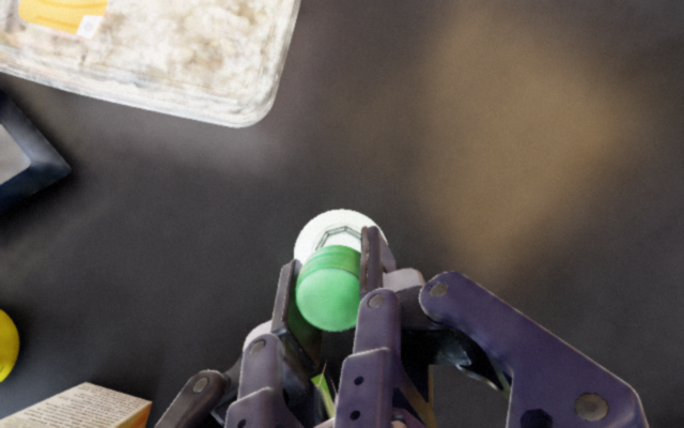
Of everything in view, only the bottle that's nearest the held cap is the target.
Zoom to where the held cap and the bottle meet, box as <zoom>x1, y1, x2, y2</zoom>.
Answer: <zoom>270, 200, 430, 360</zoom>
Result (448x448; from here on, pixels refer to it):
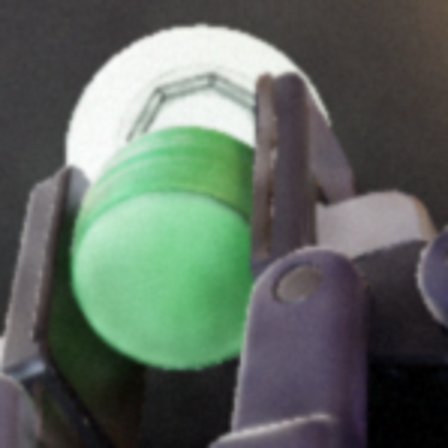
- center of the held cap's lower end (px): x=189, y=214
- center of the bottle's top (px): x=203, y=148
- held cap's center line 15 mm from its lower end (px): x=177, y=270
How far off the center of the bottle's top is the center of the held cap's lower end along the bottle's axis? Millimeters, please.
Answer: Can't tell exactly from nearly end-on: about 3 to 25 mm. A side view would settle it.
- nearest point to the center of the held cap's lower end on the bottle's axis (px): x=204, y=145
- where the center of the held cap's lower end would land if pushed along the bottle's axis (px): x=189, y=212
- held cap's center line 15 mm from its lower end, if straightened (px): x=189, y=216
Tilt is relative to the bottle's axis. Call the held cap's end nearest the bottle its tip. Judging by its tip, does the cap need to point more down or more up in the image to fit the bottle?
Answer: down
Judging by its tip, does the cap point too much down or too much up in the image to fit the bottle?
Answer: up
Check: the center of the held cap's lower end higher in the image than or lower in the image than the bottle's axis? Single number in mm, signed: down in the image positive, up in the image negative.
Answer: 8.7
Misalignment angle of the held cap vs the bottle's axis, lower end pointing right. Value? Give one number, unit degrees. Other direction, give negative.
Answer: 5
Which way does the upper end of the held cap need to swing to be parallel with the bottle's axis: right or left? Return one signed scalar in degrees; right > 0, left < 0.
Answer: 5
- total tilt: 25°
